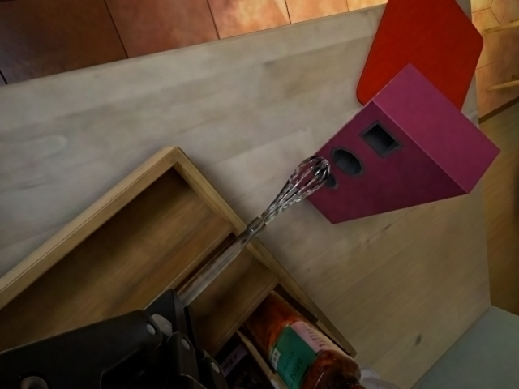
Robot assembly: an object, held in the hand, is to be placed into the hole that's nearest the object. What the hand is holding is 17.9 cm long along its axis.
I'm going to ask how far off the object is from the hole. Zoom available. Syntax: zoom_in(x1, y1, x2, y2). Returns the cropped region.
zoom_in(230, 80, 420, 270)
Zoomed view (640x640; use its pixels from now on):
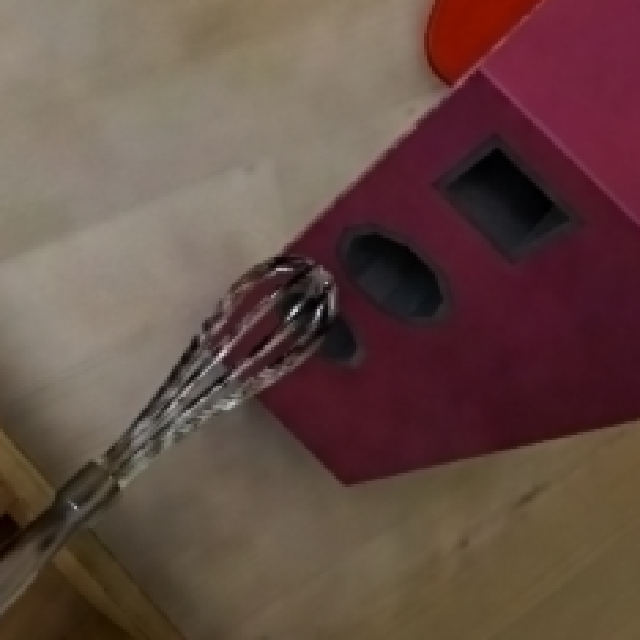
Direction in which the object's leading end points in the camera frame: [0.71, -0.66, 0.24]
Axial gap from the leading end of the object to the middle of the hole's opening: 13.7 mm
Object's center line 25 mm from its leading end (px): (228, 361)
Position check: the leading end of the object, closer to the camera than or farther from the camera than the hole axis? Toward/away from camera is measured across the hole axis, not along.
Closer
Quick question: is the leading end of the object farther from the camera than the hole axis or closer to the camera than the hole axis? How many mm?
7.7 mm closer
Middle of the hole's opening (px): (392, 276)
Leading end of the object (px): (321, 271)
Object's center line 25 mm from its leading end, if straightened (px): (232, 363)
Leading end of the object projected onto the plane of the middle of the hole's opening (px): (367, 224)
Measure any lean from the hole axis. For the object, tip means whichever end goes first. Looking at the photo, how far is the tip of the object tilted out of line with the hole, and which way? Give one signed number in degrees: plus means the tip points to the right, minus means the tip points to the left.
2°
